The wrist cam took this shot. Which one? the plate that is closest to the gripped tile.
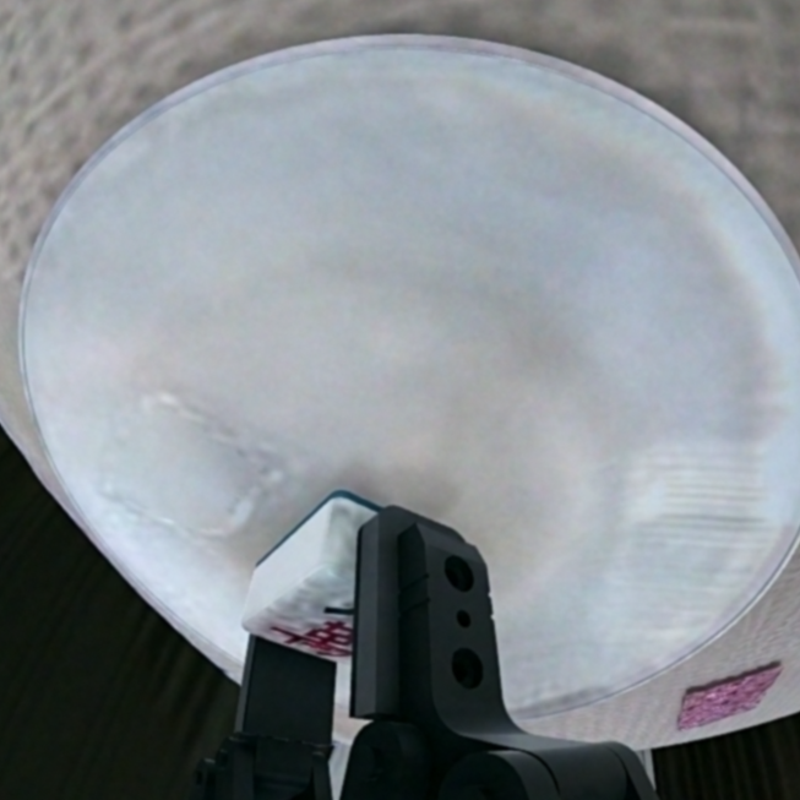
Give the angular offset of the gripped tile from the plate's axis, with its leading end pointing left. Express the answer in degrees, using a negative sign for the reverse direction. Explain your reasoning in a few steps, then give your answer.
Leading end at (352, 556)
10 mm back along its center line: (347, 594)
If it were straight, that would be at (342, 592)
The difference has a component of 5.7 px right
At about 4.56 px/mm, that's 5.7 / 4.56 = 1.3 mm
Its back end leans asin(1.3 / 10) = 7° that way, so its leading end points left
=> 7

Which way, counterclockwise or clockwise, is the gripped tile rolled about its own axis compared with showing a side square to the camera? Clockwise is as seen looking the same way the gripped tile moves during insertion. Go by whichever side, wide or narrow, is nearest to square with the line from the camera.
Clockwise

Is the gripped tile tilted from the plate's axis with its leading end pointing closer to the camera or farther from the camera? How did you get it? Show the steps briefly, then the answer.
If it were straight, the gripped tile would be seen about 57° from end-on
It's seen about 59° from end-on
Its back end leans 59 - 57 = 2° farther from the camera, so its leading end points closer to the camera
=> Closer
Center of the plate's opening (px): (363, 537)
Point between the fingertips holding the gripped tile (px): (346, 593)
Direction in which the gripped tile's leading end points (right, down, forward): [0.07, -0.62, 0.78]
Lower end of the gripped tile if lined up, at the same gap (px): (359, 555)
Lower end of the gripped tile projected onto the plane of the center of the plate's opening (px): (357, 539)
